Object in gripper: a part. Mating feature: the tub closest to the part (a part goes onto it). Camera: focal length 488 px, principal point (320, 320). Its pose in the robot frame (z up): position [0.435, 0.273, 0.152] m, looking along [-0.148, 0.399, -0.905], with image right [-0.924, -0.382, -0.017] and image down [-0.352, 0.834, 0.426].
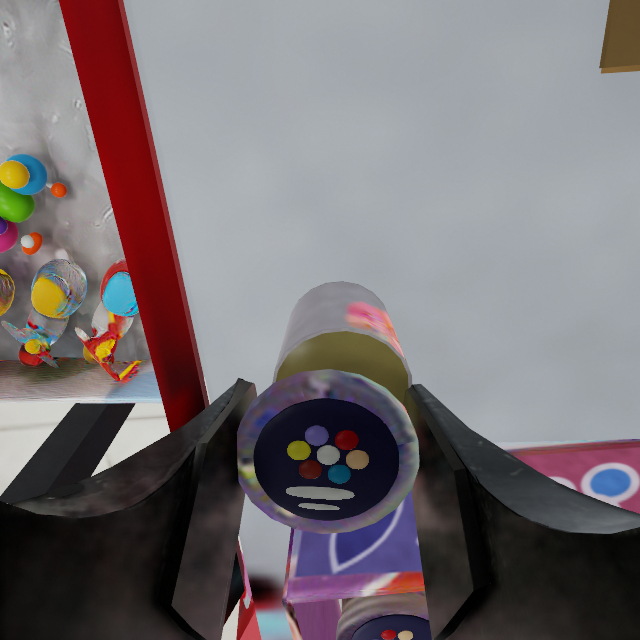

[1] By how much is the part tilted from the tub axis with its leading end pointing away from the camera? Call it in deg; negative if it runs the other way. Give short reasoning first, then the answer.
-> Leading end at (326, 449)
10 mm back along its center line: (326, 474)
If it were straight, that would be at (326, 476)
The difference has a component of 2.3 px toward the camera
At about 3.11 px/mm, that's 2.3 / 3.11 = 0.7 mm
Its rear end leans asin(0.7 / 10) = 4° that way, so its leading end points away from the camera
Final answer: 4
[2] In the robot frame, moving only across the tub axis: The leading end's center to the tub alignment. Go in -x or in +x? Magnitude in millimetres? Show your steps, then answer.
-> Move right ≈ 4.8 mm, along [-0.91, -0.41, 0.00]
Move away from the camera ≈ -1.8 mm, along [-0.41, 0.91, 0.00]
x: 4.8 × -0.91 + -1.8 × -0.41 = -3.6 mm
Final answer: -x, 3.6 mm
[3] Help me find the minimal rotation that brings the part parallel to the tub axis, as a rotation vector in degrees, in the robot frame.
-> [-4, -2, 0]
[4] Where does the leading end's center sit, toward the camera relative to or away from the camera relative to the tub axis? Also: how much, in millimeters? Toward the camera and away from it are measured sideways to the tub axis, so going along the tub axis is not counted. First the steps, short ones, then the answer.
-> Leading end at (326, 449), tub at (342, 391)
Gap along the axis ≈ 25.0 mm
Pushed straight on, it lands at (326, 396)
Its miss has a component of 4.8 px away from the camera
Scale that way ≈ 2.7 px/mm
Offset = 4.8 / 2.7 = 1.8 mm
Final answer: away, 1.8 mm
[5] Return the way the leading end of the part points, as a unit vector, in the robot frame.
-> [-0.03, 0.07, -1.00]
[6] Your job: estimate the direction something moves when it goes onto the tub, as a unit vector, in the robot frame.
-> [0.00, 0.00, -1.00]
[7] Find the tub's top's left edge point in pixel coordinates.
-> (296, 392)
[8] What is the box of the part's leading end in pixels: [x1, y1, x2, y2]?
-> [237, 369, 416, 520]
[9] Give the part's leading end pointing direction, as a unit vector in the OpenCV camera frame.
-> [0.02, -0.36, 0.93]
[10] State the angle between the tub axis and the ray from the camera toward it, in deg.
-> 34°
